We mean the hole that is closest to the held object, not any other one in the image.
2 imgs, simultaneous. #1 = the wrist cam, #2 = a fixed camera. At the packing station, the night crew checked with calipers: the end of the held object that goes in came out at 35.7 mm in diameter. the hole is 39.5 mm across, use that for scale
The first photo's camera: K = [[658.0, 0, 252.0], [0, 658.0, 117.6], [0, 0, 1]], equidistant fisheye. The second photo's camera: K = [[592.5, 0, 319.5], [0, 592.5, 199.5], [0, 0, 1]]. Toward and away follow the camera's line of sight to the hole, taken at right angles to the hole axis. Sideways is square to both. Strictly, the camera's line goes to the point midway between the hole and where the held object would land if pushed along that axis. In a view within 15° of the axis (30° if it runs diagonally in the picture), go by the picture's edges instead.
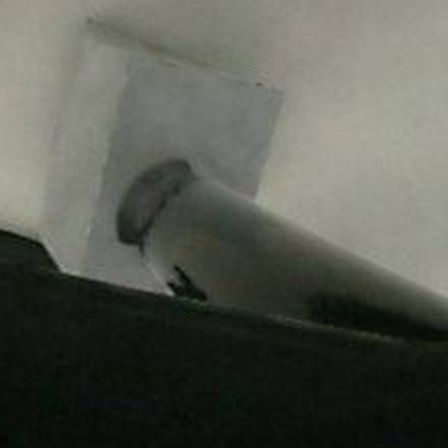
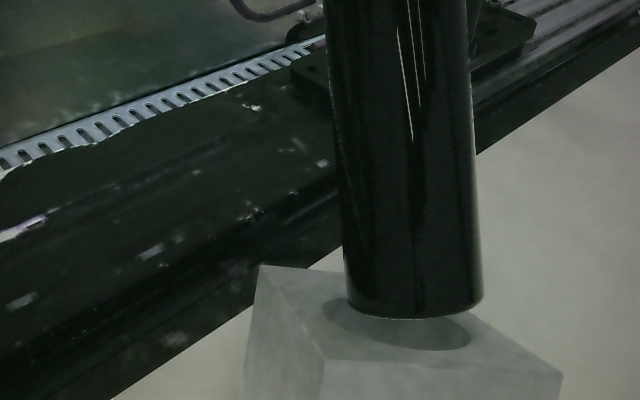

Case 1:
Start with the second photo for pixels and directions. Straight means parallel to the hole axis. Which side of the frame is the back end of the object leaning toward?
Left
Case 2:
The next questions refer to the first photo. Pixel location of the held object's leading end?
(189, 228)
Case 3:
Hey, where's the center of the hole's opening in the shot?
(172, 216)
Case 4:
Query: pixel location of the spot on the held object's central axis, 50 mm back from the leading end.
(241, 272)
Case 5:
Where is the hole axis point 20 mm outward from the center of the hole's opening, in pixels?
(200, 239)
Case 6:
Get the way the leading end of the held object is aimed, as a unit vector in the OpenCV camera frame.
[-0.35, -0.07, 0.93]
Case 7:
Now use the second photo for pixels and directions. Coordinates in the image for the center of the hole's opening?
(395, 320)
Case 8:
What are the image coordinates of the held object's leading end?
(415, 302)
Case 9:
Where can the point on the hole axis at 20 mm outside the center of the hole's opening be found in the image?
(409, 247)
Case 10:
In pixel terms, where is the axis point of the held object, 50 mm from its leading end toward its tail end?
(400, 110)
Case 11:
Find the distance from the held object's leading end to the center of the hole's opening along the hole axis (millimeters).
5.8 mm
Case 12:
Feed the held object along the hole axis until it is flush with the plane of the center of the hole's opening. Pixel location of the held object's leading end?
(410, 324)
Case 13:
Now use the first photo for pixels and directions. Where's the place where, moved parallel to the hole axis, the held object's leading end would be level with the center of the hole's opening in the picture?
(181, 222)
